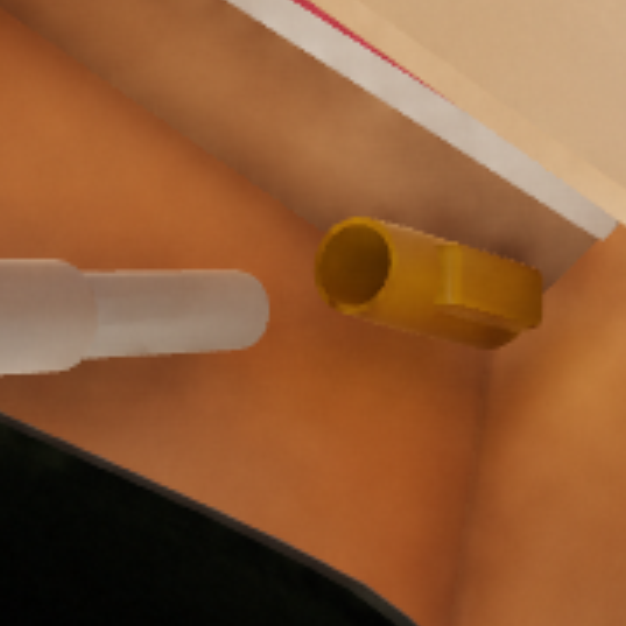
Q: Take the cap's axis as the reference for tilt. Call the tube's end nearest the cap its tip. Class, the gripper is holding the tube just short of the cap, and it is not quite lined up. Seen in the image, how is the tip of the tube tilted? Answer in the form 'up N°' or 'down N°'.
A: up 9°
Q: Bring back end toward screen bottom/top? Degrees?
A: Toward screen top, 9°
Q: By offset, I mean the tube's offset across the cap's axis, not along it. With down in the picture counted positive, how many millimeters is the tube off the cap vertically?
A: 7.1 mm
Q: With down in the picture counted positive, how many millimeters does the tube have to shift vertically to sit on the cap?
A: -7.1 mm
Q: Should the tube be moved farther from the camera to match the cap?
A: No
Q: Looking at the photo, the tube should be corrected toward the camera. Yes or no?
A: Yes
